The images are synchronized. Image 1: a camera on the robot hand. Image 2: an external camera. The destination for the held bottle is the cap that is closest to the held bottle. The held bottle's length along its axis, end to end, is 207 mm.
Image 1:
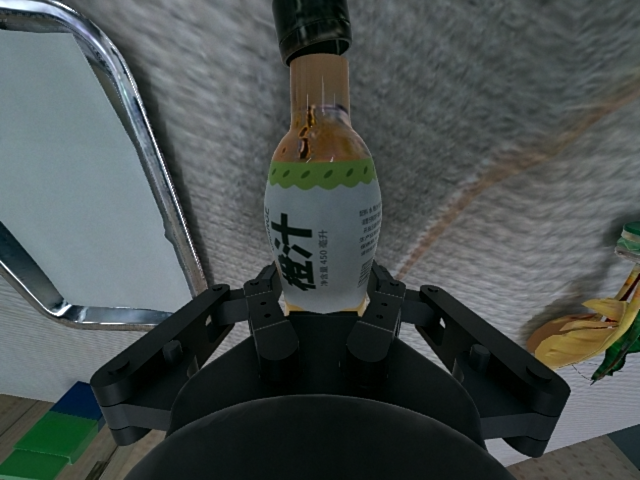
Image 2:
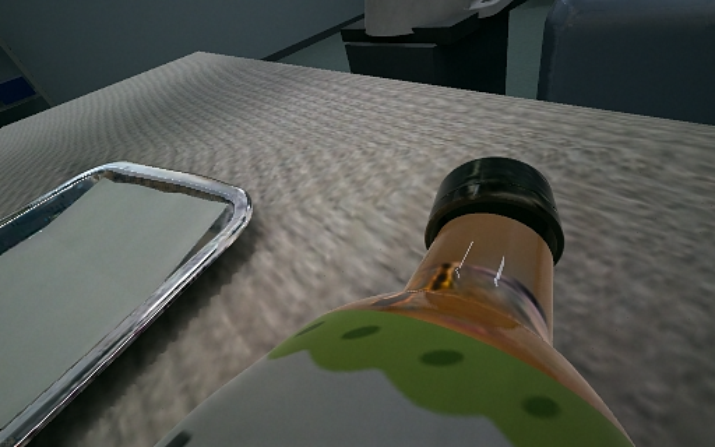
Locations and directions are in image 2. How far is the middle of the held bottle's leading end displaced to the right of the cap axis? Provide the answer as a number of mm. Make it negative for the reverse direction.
0
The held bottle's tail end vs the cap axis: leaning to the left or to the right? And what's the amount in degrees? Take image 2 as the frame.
10 degrees left
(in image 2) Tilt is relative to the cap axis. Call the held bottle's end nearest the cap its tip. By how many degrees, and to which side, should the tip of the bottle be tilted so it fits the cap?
10° to the left
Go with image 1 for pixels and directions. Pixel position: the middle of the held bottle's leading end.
[319, 64]
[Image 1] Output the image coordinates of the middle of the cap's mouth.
[317, 55]
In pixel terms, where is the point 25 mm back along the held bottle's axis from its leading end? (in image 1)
[320, 129]
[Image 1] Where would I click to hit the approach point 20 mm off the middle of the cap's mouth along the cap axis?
[325, 108]
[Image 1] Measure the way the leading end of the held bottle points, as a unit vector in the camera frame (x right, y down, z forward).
[-0.03, -0.89, -0.46]
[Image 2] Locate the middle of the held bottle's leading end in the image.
[489, 256]
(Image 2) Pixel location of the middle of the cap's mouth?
[489, 247]
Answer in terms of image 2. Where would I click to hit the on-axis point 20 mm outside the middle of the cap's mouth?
[487, 318]
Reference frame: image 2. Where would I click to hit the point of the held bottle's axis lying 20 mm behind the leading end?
[468, 326]
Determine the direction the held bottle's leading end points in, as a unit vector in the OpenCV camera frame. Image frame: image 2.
[0.46, -0.63, 0.63]
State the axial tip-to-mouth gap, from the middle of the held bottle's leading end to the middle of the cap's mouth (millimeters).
3
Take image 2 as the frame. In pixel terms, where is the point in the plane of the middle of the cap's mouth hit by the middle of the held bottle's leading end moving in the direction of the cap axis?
[490, 246]
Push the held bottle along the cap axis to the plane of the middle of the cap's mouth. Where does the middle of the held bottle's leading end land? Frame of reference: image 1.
[317, 55]
